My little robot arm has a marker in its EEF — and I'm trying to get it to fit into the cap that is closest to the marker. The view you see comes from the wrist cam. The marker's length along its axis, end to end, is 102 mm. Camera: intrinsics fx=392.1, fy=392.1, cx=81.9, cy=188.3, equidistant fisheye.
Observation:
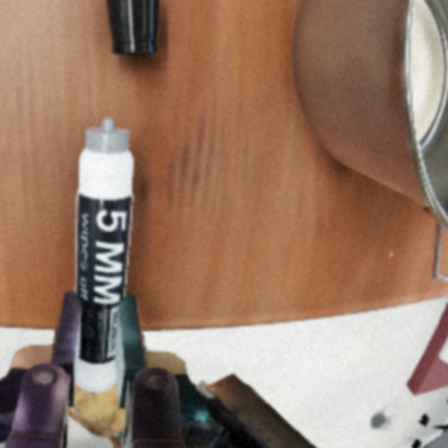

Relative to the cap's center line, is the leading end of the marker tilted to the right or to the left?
Right
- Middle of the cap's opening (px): (135, 53)
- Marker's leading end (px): (108, 117)
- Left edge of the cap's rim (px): (114, 54)
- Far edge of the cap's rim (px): (134, 54)
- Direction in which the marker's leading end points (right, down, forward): [0.03, -0.95, -0.30]
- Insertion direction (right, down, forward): [-0.05, -0.95, -0.31]
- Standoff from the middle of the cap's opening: 19.3 mm
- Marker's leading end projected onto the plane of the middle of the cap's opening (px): (106, 53)
